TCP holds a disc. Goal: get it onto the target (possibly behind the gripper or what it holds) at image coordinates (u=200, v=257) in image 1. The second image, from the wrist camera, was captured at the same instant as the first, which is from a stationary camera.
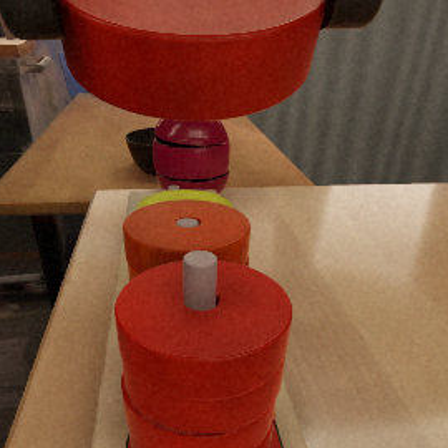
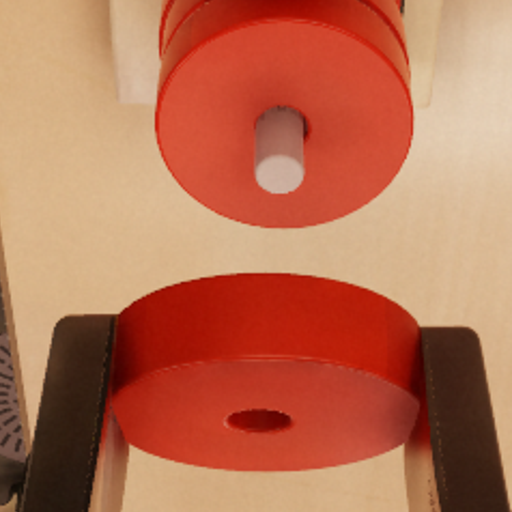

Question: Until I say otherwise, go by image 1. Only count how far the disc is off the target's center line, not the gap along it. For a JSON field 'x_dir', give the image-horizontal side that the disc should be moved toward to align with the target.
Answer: right

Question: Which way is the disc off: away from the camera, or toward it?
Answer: away

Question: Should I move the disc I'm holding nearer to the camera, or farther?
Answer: I should move it nearer.

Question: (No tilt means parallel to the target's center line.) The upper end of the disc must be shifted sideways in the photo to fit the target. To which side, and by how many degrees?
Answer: Left, 2°

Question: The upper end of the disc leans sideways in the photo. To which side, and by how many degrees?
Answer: Right, 2°

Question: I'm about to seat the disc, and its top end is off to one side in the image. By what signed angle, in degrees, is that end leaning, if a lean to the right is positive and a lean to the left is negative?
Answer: 2°

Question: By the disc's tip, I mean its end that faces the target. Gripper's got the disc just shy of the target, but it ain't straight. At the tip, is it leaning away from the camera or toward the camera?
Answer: Away

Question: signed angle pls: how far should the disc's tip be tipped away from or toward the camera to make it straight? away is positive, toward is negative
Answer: -22°
